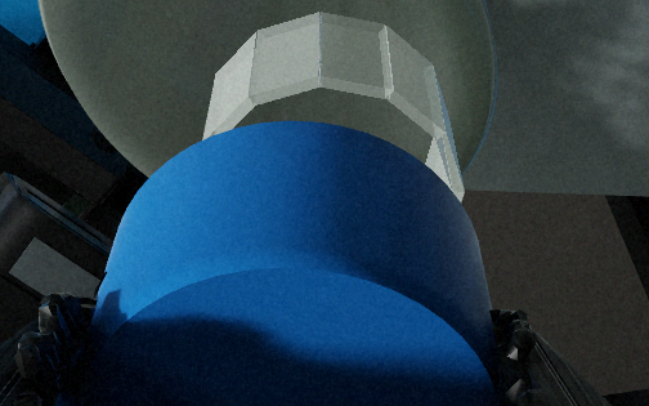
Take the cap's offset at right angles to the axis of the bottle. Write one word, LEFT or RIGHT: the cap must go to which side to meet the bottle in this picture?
RIGHT
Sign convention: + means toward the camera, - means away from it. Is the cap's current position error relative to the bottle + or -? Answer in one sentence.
The error is +.
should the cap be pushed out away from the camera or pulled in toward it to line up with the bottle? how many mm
pushed out away from the camera, 2.1 mm
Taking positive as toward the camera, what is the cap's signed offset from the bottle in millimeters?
+2.1 mm
